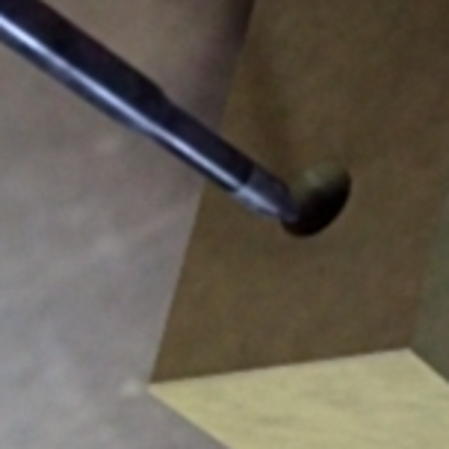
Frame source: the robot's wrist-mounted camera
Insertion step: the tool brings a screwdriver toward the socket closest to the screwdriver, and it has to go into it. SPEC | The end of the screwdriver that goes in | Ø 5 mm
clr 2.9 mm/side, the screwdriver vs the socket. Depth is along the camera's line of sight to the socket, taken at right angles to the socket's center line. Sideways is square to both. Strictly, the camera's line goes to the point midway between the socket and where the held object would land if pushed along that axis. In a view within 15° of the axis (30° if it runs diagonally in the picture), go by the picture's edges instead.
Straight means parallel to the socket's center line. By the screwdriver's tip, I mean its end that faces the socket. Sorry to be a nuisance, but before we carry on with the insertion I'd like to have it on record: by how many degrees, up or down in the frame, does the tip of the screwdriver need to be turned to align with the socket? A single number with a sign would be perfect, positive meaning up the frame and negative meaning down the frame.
-4°
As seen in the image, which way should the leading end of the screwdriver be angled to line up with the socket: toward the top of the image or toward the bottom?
bottom
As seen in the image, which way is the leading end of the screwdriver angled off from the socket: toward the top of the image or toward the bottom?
top
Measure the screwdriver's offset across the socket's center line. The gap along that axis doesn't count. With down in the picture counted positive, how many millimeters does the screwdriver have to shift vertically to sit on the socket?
-3.0 mm
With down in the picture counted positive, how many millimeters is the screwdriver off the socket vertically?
3.0 mm
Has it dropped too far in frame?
Yes
